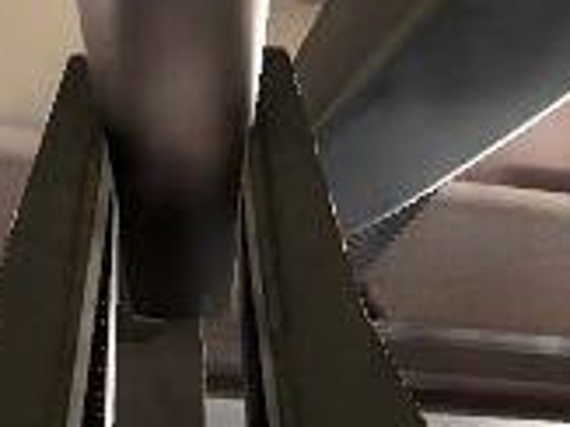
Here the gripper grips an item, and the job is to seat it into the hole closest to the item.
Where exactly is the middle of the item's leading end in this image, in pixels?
(181, 311)
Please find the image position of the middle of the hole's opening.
(120, 326)
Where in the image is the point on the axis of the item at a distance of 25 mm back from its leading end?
(179, 258)
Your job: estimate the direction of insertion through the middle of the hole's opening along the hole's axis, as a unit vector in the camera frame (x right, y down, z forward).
[-0.19, 0.36, 0.91]
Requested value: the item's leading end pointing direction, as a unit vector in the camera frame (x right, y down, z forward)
[0.05, 0.49, 0.87]
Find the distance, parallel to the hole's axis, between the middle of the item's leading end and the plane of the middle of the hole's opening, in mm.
Hard to tell when looking along the axis: probably 0 to 7 mm. A side view would help.
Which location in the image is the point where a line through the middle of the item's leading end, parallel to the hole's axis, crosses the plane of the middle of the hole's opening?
(175, 315)
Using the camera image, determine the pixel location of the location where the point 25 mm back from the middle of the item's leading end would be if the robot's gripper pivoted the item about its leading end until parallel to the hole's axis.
(221, 282)
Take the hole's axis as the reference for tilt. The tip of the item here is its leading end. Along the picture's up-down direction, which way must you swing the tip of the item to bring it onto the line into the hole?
Upward
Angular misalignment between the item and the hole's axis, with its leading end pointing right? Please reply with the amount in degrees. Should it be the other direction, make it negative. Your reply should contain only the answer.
14
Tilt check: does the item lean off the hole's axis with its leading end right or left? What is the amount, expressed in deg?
14° right
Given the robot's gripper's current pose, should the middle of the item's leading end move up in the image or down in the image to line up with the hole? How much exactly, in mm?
2.1 mm down
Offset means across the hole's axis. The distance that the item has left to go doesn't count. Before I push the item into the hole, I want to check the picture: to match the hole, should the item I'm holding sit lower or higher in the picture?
lower
